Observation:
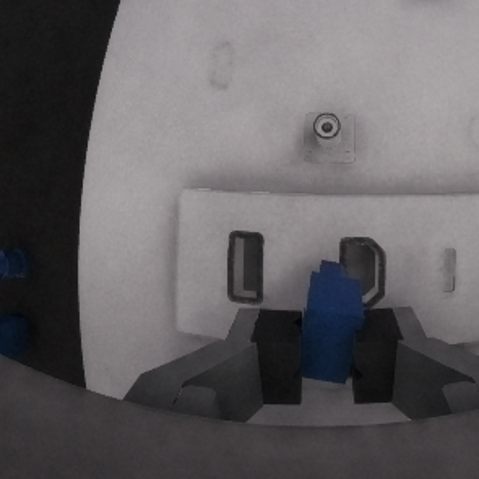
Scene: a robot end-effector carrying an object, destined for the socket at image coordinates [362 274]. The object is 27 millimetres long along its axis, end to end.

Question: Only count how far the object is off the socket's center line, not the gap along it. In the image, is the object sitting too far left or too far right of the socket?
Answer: Left
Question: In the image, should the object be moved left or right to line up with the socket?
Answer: Right
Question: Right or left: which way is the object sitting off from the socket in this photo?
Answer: left
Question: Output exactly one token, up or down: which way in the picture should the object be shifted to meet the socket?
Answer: up
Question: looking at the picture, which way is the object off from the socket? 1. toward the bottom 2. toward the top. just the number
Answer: 1
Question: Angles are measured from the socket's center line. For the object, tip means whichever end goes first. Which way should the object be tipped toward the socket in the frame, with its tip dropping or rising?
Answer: dropping
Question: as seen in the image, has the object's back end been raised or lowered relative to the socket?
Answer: it's been lowered.
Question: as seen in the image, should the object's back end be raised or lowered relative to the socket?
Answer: it should be raised.
